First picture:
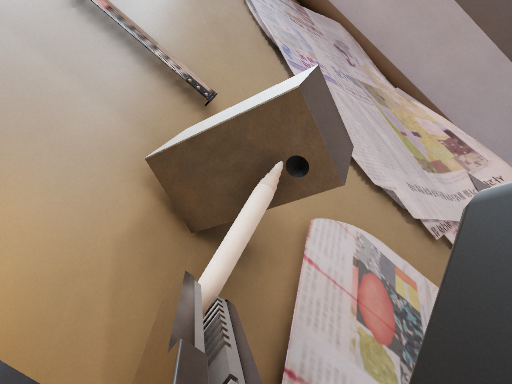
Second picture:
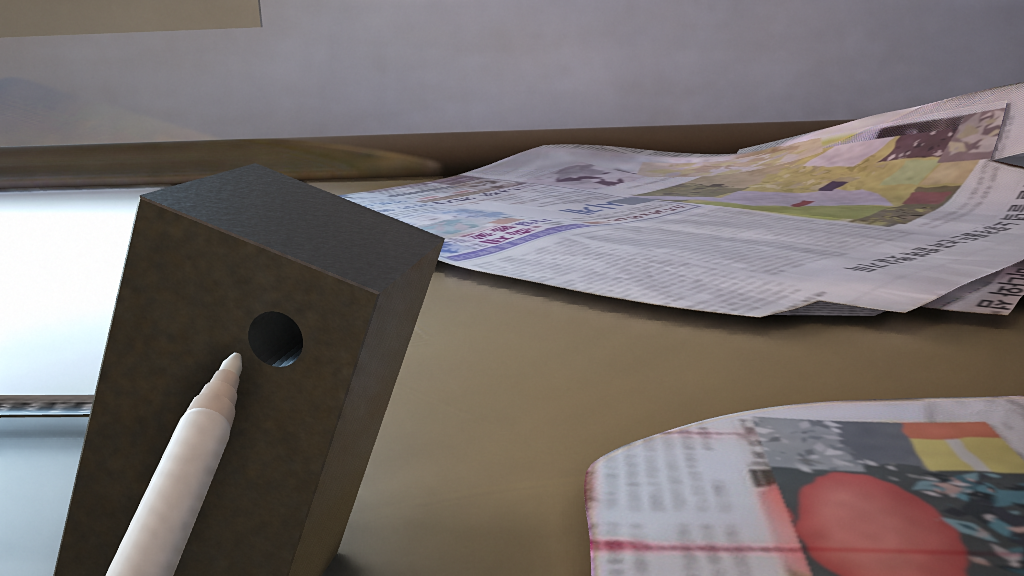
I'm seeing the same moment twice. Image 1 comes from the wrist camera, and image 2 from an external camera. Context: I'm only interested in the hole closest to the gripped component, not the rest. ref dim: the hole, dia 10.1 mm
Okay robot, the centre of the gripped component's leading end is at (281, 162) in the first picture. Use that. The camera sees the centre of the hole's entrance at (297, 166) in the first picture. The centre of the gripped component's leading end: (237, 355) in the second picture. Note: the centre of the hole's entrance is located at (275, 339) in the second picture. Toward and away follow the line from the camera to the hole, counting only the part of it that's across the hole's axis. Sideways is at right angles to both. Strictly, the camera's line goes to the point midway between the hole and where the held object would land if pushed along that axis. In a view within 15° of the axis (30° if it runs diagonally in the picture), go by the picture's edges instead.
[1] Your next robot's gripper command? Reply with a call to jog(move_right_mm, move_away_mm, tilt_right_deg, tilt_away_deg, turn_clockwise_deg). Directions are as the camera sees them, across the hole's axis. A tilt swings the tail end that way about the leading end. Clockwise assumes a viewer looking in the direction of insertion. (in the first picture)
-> jog(6.5, -0.5, 0, -23, 0)
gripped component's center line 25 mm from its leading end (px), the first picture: (256, 205)
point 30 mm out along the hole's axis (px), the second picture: (186, 404)
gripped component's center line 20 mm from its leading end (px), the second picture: (200, 439)
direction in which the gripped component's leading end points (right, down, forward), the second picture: [0.04, -0.59, 0.80]
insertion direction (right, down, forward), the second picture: [0.17, -0.26, 0.95]
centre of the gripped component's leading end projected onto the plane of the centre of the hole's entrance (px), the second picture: (243, 350)
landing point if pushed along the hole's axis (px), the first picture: (283, 159)

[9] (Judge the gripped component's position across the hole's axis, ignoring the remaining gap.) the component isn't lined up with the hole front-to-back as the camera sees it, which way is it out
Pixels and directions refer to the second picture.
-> back, away from the camera

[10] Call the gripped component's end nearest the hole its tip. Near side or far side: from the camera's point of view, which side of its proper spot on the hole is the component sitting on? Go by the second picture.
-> Far side
